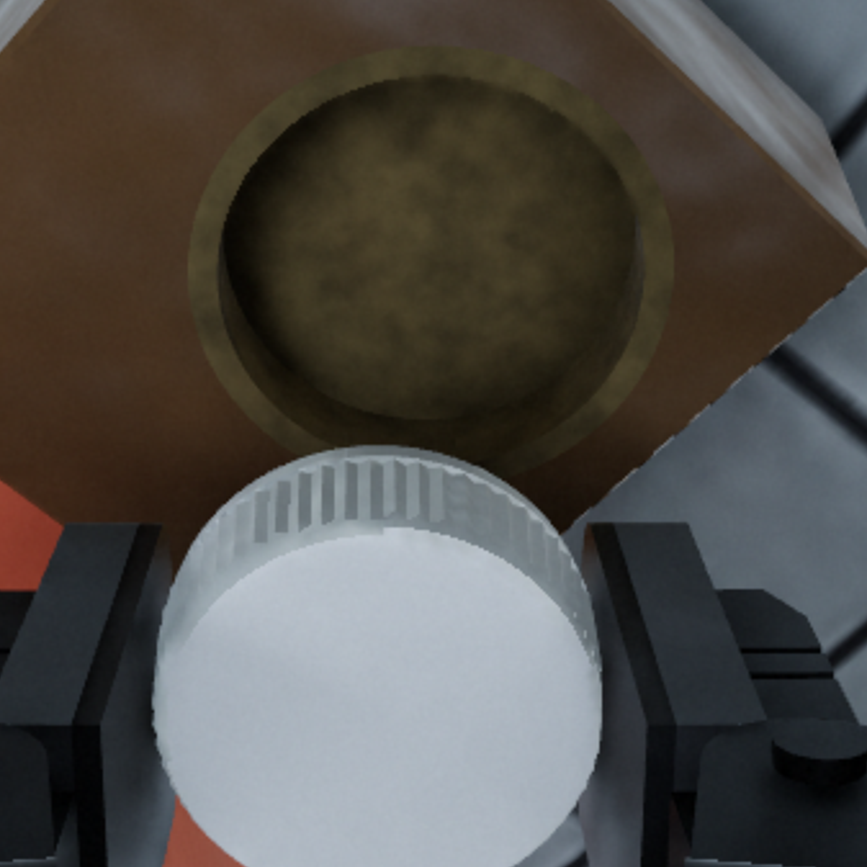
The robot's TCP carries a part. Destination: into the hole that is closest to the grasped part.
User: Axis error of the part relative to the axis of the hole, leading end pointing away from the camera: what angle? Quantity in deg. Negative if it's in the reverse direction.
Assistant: 6
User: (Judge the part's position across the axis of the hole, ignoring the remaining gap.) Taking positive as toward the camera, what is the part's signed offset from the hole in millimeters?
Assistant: -17 mm
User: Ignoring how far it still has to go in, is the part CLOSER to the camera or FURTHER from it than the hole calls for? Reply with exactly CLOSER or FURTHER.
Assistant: FURTHER
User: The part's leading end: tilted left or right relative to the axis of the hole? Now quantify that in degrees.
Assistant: 0°
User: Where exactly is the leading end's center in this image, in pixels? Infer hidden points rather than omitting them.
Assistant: (378, 637)
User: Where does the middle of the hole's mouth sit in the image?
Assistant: (430, 281)
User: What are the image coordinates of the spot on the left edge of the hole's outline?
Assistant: (217, 285)
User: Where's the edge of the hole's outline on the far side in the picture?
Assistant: (432, 466)
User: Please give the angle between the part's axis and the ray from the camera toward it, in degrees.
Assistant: 28°
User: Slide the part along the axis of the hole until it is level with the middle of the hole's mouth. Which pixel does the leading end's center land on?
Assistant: (378, 481)
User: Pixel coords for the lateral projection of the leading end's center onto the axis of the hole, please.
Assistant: (436, 425)
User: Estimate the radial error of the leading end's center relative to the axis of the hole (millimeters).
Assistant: 17 mm
